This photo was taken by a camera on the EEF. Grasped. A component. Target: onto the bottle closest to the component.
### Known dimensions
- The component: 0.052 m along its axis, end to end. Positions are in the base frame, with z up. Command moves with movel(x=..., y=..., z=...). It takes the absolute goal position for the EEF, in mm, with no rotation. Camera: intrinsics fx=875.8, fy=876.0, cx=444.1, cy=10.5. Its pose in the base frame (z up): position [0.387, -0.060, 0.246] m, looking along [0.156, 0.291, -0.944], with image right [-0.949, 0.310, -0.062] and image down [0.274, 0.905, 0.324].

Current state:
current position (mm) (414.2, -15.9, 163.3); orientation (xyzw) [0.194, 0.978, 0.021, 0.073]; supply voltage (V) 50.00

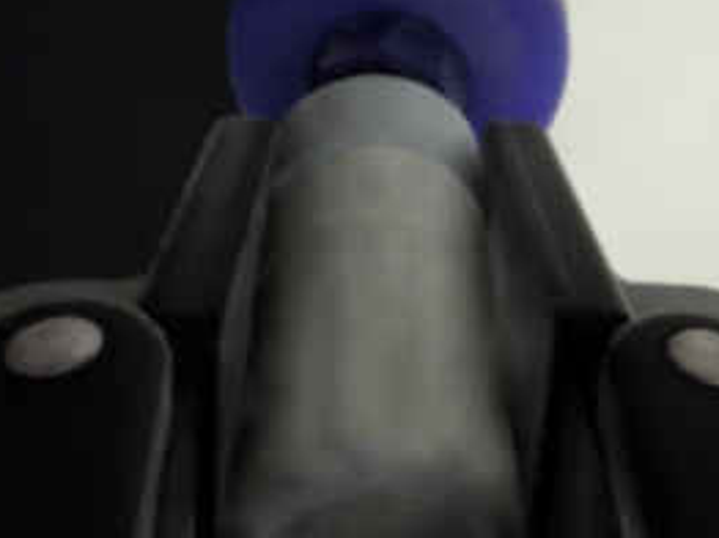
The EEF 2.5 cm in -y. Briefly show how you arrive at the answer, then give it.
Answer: Now at (414.2, -15.9, 163.3)
Move by (0.0, -25.0, 0.0)
x: 414.2 + 0.0 = 414.2
y: -15.9 - 25.0 = -40.9
z: 163.3 + 0.0 = 163.3
So: movel(x=414.2, y=-40.9, z=163.3)
